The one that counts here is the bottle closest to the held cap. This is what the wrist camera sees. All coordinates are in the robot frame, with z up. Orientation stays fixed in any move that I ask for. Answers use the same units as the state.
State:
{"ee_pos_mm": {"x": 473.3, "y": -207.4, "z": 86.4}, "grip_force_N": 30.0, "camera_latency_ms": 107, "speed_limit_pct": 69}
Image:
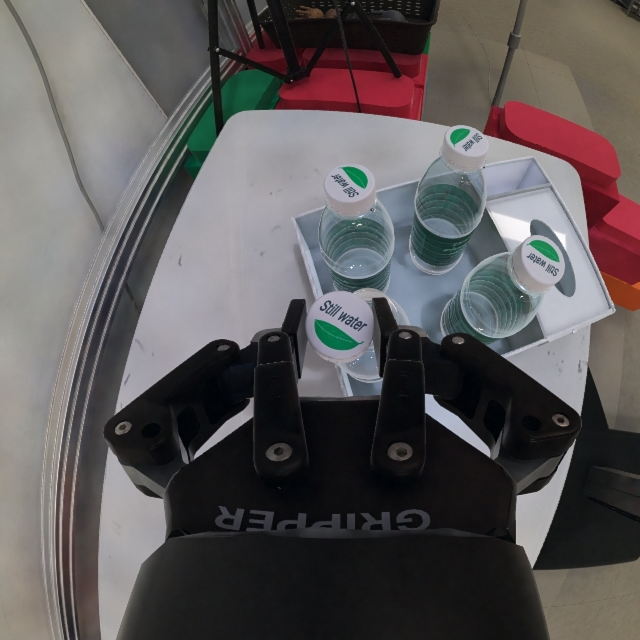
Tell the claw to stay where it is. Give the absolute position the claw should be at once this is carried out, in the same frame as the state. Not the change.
{"x": 473.3, "y": -207.4, "z": 86.4}

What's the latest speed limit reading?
69%
